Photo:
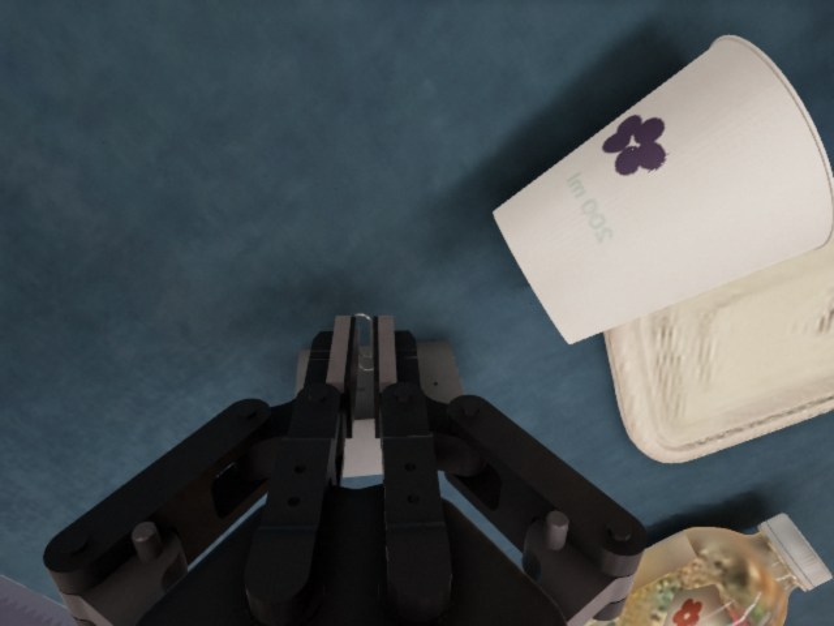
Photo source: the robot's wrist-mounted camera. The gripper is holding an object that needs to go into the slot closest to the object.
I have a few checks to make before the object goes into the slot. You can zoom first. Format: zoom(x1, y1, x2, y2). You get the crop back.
zoom(310, 270, 460, 420)
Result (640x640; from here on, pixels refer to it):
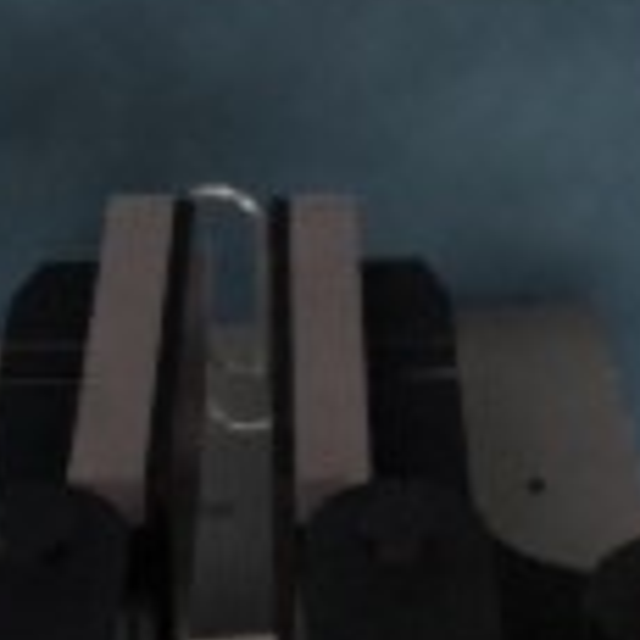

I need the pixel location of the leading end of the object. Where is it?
(240, 426)

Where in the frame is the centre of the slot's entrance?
(186, 512)

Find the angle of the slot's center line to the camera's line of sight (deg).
49 deg

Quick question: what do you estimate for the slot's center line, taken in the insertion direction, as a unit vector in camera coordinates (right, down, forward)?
[-0.01, 0.83, 0.56]

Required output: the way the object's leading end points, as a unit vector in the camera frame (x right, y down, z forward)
[-0.03, 0.71, 0.71]

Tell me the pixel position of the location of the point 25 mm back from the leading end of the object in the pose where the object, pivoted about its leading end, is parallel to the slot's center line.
(227, 182)

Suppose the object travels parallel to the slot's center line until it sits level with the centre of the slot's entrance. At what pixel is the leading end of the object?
(244, 512)

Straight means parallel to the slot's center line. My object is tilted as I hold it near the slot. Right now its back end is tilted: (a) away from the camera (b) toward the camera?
b

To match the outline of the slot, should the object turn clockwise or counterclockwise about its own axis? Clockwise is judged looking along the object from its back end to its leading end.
counterclockwise
